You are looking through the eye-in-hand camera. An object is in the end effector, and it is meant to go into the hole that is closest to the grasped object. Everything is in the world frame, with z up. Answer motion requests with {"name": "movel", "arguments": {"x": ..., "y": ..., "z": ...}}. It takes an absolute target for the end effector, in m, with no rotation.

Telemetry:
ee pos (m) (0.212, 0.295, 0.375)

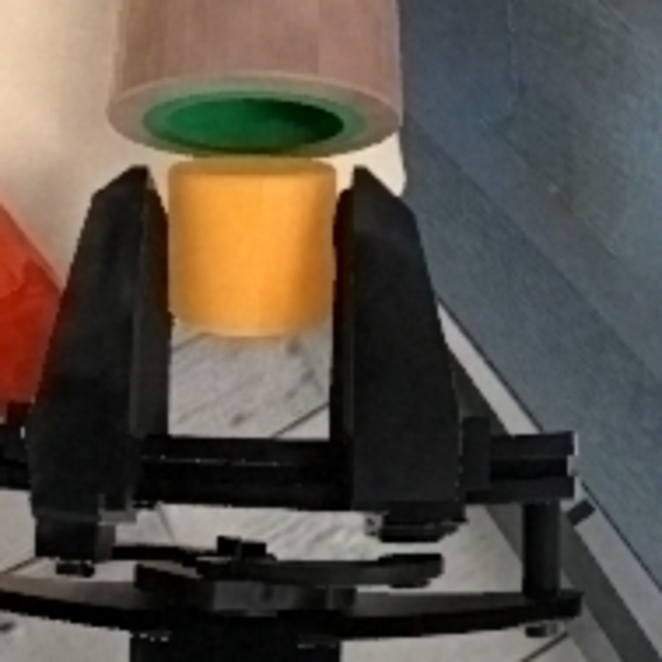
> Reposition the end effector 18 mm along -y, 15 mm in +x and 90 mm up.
{"name": "movel", "arguments": {"x": 0.227, "y": 0.277, "z": 0.465}}
